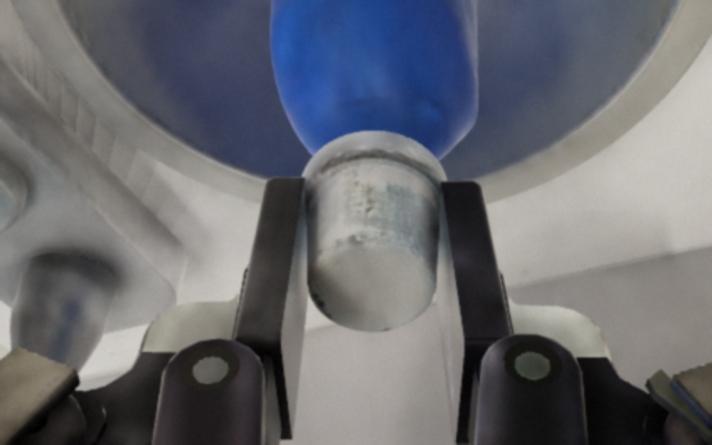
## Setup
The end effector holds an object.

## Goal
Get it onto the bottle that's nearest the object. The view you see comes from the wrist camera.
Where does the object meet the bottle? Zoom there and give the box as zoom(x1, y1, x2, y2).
zoom(130, 0, 560, 430)
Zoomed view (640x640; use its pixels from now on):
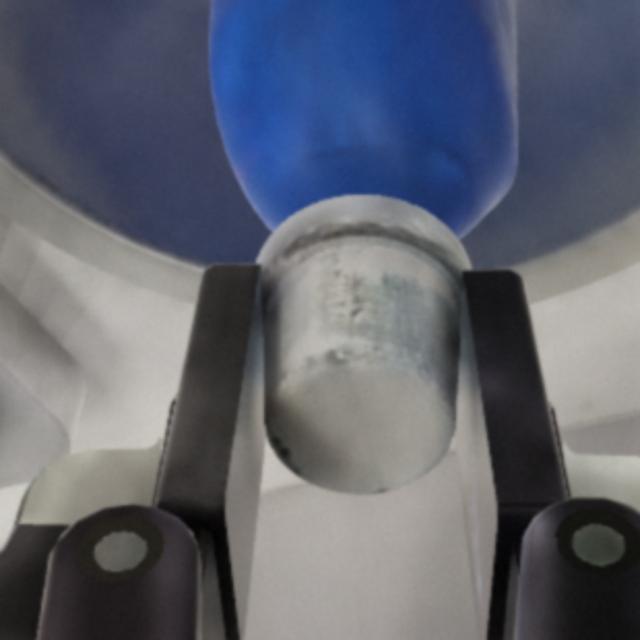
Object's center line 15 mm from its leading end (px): [361, 370]
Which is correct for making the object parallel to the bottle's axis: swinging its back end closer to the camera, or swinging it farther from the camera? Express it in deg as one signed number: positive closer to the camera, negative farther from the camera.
-12.9
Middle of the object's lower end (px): [363, 288]
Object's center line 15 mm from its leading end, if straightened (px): [359, 392]
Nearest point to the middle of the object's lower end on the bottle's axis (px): [356, 304]
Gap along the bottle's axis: 17.3 mm
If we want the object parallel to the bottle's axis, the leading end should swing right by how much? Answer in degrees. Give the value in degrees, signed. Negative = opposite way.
0.1
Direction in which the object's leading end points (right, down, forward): [0.03, -0.60, 0.80]
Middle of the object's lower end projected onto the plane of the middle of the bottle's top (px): [366, 184]
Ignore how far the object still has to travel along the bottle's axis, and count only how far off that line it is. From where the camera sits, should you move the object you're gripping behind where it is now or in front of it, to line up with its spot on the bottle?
Behind
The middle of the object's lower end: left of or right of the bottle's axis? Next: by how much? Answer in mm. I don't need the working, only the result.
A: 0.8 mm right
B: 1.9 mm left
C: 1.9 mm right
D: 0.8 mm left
A
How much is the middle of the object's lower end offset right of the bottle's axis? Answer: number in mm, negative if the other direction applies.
0.8
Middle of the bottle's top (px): [359, 200]
